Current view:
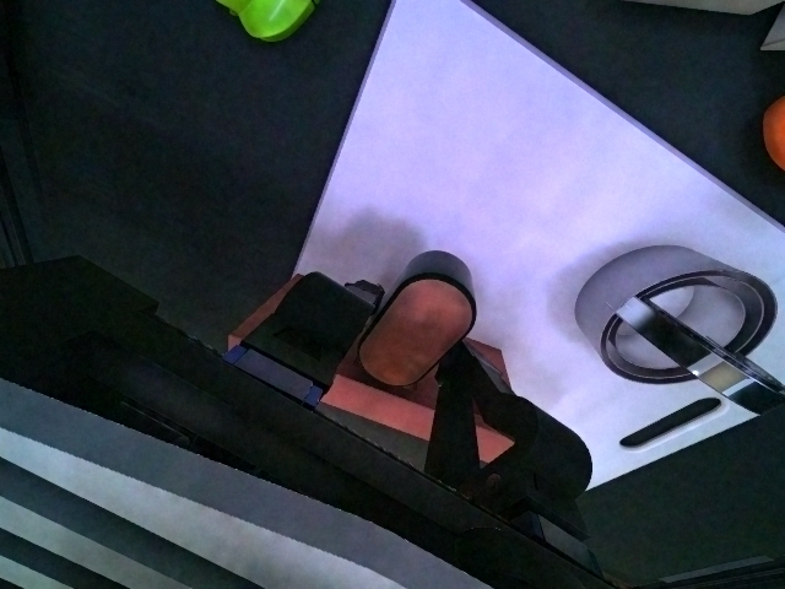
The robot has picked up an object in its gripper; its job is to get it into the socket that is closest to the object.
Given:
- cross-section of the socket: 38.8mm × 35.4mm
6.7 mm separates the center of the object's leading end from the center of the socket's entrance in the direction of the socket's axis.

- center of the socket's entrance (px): [389, 358]
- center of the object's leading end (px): [382, 359]
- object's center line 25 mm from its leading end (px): [405, 331]
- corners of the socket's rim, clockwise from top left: [367, 329], [421, 350], [416, 392], [351, 367]
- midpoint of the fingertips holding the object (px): [412, 316]
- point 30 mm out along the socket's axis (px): [406, 321]
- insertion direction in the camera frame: [-0.32, 0.80, 0.52]
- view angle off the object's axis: 49°
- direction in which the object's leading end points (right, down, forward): [-0.51, 0.71, 0.48]
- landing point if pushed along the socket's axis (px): [378, 367]
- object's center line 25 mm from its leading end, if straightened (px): [396, 327]
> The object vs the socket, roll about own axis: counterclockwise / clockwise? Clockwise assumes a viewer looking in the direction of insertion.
clockwise
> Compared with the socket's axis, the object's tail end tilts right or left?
right
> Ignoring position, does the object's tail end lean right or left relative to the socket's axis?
right
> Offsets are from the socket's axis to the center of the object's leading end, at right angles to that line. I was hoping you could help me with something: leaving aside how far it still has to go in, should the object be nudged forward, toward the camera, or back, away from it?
back
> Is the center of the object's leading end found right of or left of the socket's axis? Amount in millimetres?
3.8 mm left
